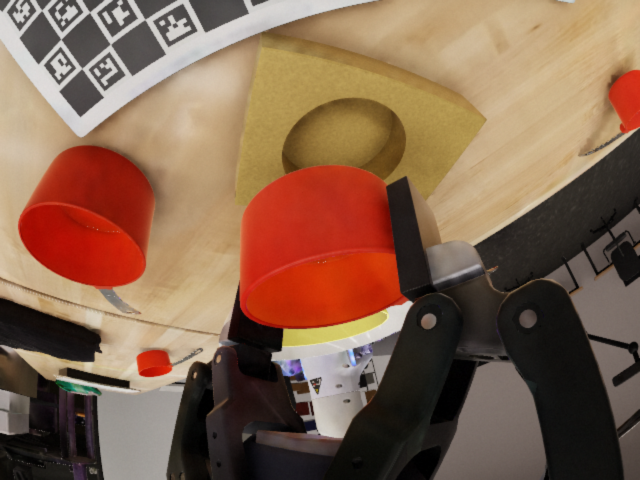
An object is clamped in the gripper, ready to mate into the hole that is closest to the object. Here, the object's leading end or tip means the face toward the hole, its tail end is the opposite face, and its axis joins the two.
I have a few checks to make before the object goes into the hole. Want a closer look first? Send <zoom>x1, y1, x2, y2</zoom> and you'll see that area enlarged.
<zoom>60, 40, 430, 410</zoom>
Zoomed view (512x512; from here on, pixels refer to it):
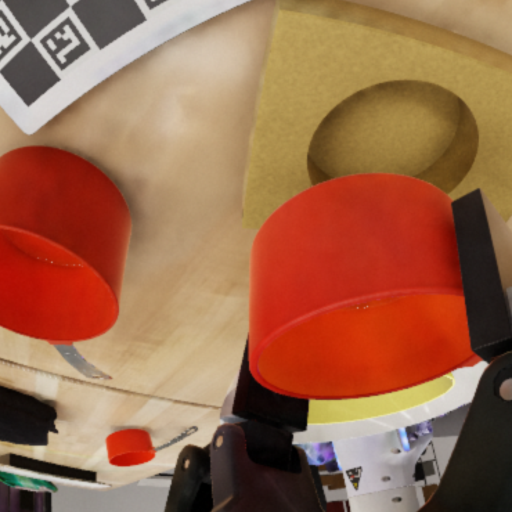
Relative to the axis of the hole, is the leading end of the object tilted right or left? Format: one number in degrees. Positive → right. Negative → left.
0
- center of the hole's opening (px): x=396, y=158
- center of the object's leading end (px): x=358, y=250
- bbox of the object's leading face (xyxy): [253, 168, 459, 305]
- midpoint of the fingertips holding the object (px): x=370, y=260
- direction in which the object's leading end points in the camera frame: [-0.17, -0.82, 0.55]
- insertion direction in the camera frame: [-0.18, -0.82, 0.55]
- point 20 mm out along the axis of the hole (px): x=411, y=196
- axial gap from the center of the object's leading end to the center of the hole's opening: 38.9 mm
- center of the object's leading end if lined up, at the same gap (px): x=427, y=240
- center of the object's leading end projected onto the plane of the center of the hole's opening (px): x=339, y=164
